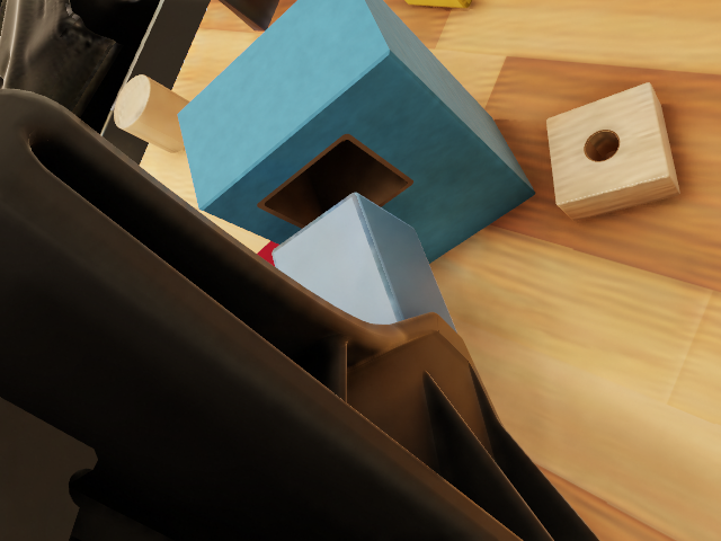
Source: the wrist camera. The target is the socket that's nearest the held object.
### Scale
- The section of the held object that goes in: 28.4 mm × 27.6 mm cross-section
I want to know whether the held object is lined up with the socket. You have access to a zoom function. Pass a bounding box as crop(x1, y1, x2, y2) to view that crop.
crop(120, 30, 420, 330)
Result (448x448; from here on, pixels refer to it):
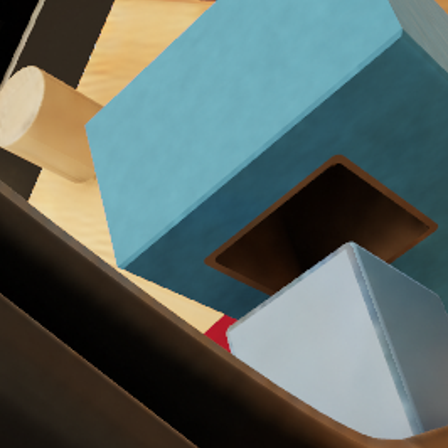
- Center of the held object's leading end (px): [334, 309]
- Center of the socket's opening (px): [325, 243]
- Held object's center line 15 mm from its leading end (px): [359, 382]
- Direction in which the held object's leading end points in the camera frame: [-0.28, -0.82, 0.49]
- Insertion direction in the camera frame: [-0.30, -0.81, 0.50]
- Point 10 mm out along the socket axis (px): [341, 287]
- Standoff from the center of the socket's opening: 12 mm
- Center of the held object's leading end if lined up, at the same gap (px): [346, 299]
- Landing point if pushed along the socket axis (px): [314, 254]
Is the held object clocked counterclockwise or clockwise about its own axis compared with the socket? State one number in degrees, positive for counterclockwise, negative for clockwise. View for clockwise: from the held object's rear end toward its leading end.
0
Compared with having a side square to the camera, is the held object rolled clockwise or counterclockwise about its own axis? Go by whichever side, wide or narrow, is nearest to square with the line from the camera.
Counterclockwise
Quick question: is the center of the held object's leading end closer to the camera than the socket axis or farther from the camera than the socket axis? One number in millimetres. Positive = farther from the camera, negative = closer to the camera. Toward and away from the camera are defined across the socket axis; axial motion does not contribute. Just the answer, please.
2
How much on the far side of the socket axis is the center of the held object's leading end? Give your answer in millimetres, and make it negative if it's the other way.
2
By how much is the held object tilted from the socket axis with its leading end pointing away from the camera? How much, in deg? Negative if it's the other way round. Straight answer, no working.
-1
